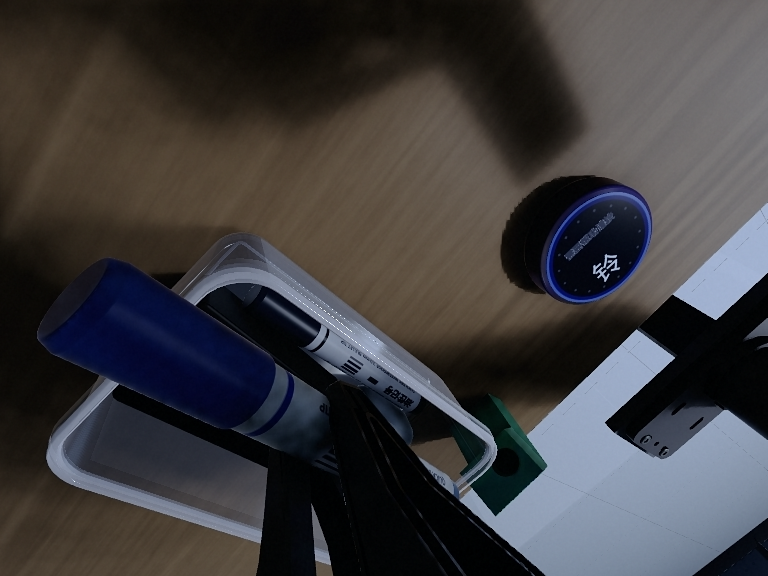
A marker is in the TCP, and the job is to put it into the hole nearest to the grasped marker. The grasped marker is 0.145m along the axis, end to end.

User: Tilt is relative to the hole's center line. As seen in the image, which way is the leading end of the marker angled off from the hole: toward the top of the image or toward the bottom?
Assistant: bottom

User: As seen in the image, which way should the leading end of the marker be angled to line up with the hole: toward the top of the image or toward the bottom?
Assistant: top

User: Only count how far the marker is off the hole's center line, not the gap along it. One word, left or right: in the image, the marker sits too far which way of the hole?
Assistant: left

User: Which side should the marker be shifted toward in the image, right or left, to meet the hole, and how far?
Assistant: Right, 3.2 mm

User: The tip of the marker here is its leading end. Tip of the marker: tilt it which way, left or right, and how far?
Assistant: 9° to the left

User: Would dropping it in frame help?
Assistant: No

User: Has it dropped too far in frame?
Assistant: Yes

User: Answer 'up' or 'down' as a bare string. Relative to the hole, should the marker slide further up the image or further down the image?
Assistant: up
